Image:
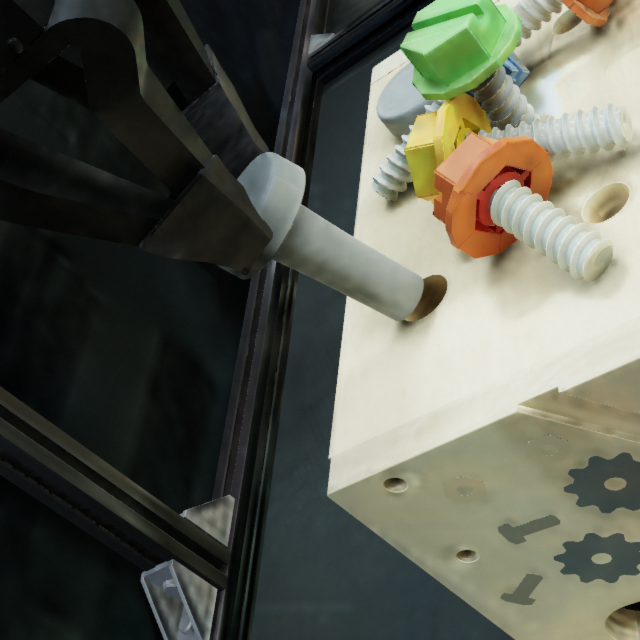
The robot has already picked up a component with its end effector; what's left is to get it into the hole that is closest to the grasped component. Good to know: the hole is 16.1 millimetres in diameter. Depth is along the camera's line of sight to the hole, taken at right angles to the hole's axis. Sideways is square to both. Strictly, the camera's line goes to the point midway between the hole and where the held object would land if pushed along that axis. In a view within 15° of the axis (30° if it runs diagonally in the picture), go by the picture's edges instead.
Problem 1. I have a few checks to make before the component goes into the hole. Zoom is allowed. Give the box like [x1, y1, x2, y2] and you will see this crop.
[220, 140, 510, 430]
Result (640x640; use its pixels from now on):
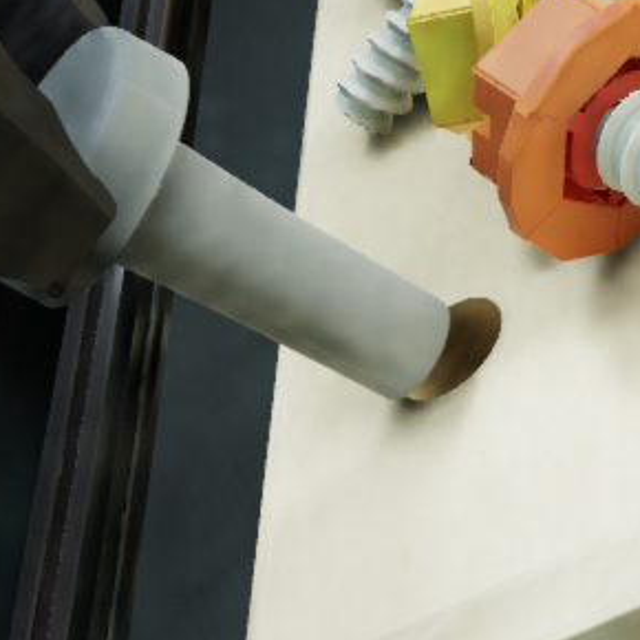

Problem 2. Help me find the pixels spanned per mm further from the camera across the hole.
4.3

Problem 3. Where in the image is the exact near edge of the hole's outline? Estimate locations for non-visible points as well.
(474, 372)

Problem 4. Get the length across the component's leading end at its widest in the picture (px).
113 px

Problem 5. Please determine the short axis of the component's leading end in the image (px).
49 px

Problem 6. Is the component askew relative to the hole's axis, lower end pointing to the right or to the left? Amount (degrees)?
right, 15 degrees

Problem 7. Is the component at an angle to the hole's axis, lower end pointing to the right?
yes

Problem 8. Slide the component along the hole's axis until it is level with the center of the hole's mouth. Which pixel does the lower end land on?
(437, 371)

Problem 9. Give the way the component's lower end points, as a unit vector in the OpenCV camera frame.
[0.82, 0.43, 0.38]

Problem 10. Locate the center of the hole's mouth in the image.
(449, 348)

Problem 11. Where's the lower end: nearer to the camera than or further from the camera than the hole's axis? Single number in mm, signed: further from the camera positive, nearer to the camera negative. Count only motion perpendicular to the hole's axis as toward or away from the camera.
-2

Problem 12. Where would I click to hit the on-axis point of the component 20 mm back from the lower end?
(286, 279)

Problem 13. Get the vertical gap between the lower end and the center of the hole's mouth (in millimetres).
4 mm

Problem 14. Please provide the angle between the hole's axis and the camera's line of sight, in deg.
58 degrees
